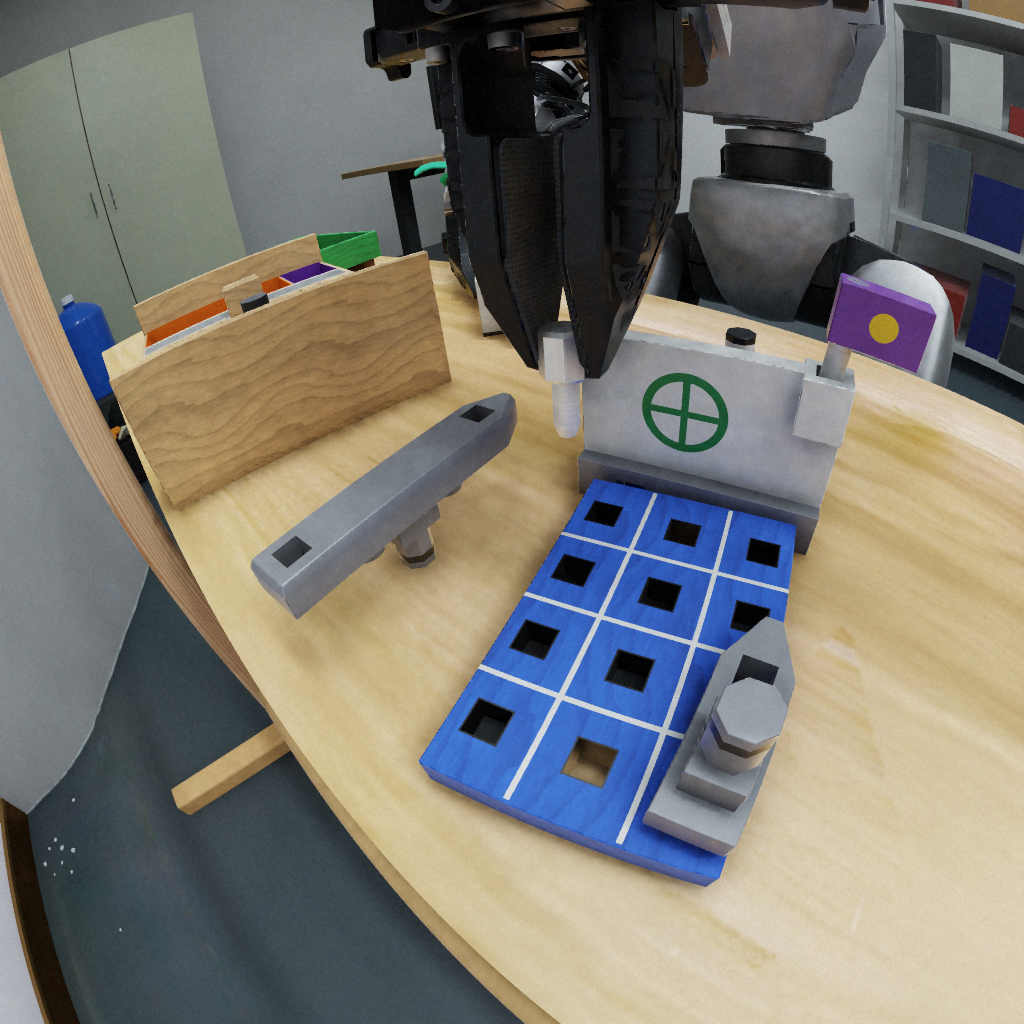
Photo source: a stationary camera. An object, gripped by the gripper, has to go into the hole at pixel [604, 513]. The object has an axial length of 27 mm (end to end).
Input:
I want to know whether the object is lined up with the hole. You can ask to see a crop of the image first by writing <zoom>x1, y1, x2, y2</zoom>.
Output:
<zoom>430, 320, 690, 580</zoom>
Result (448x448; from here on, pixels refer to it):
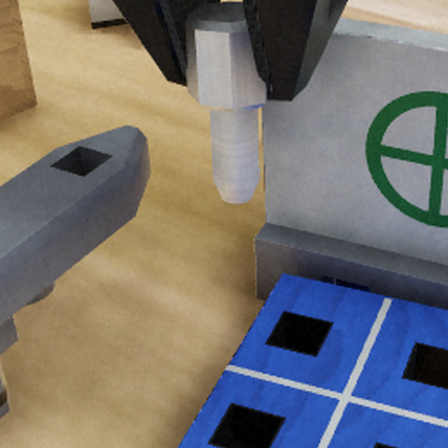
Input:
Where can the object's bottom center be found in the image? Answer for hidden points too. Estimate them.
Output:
[236, 198]
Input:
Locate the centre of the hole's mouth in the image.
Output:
[299, 333]
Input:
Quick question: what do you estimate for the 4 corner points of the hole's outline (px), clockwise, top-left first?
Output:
[285, 312], [331, 323], [315, 355], [267, 343]
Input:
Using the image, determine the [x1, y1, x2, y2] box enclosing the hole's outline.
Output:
[267, 312, 331, 355]
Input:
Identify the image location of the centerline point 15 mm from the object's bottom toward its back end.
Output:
[233, 98]
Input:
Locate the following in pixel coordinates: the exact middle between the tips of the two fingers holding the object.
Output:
[235, 89]
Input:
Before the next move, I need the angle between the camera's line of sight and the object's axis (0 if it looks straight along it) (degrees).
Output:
62
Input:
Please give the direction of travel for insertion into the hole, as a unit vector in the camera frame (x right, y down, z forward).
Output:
[0.11, 0.75, 0.65]
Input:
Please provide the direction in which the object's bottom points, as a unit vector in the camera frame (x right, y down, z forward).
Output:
[0.08, 0.80, 0.59]
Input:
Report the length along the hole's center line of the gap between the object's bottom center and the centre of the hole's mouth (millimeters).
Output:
25.9
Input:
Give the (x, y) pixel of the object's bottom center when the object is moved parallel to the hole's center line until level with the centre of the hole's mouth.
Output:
[244, 337]
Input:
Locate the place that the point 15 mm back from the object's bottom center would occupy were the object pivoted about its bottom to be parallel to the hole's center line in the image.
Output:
[231, 101]
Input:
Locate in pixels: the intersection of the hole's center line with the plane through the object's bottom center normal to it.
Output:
[299, 193]
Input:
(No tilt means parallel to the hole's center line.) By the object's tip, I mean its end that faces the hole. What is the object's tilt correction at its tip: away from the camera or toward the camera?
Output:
The tip needs 4° away from the camera.
